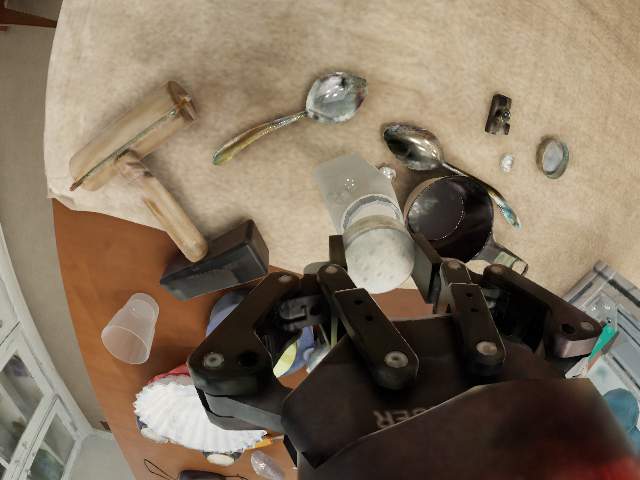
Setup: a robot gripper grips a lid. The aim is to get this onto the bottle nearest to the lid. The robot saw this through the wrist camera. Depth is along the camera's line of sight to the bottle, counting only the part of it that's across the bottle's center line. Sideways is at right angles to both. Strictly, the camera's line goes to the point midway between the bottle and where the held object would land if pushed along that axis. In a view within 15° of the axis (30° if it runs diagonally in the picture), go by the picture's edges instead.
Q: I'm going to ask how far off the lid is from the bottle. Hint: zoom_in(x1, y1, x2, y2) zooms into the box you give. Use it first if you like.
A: zoom_in(290, 170, 440, 320)
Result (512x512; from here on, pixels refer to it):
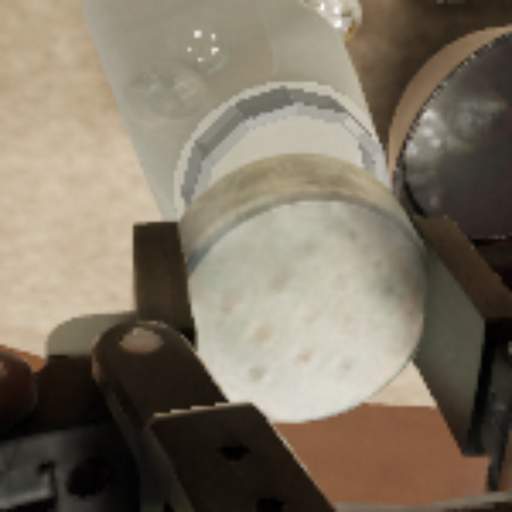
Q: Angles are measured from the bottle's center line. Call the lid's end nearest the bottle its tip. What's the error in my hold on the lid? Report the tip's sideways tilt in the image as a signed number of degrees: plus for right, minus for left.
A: 5°
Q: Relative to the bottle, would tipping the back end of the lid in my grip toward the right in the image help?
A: Yes
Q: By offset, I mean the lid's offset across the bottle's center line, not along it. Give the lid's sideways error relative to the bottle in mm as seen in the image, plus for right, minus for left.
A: -5.9 mm
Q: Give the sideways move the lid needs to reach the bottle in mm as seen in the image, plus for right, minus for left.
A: +5.9 mm
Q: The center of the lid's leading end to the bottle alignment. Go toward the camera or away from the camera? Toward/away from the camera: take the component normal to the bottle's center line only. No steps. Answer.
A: Toward
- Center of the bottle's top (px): (293, 203)
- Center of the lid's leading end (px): (288, 265)
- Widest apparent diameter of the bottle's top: 207 px
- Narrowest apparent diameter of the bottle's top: 182 px
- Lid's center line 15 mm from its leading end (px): (305, 315)
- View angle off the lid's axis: 32°
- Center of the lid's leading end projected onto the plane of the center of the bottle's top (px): (272, 235)
